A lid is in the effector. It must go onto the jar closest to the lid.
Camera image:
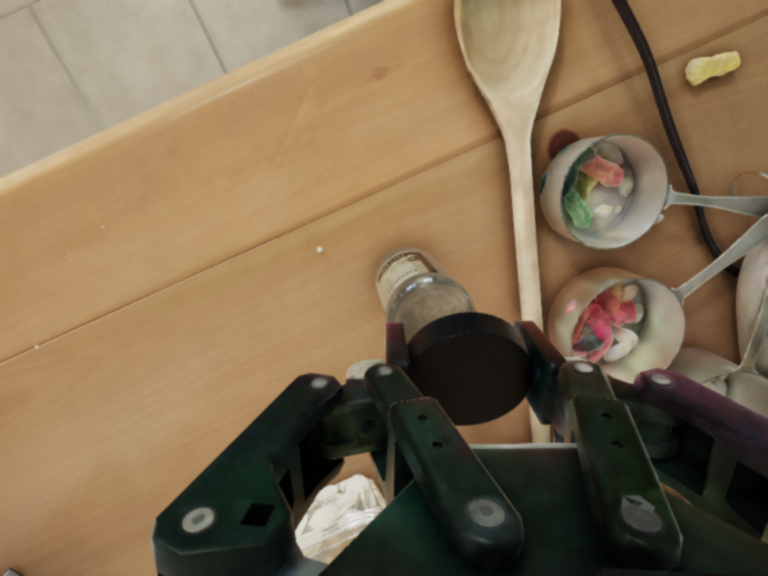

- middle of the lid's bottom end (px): [463, 361]
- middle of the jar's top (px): [438, 330]
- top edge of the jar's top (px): [440, 289]
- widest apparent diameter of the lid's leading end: 124 px
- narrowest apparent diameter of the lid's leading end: 91 px
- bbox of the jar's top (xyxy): [396, 290, 480, 369]
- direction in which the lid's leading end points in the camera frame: [0.00, -0.55, 0.84]
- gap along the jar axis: 31.5 mm
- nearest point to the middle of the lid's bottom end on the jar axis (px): [458, 363]
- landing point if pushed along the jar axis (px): [443, 328]
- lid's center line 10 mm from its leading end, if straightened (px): [471, 374]

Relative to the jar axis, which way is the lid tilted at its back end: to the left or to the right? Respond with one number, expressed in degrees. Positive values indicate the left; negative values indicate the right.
5

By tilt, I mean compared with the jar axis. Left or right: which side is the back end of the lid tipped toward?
Left

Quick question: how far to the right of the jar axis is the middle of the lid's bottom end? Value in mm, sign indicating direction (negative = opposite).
1.8

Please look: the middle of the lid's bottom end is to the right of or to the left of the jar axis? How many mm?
right, 1.8 mm

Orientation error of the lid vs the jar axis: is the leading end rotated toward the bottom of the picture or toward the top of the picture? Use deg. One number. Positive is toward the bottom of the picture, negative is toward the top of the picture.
-17

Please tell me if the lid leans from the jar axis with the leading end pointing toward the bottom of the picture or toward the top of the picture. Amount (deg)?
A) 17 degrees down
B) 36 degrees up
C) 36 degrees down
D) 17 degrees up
D
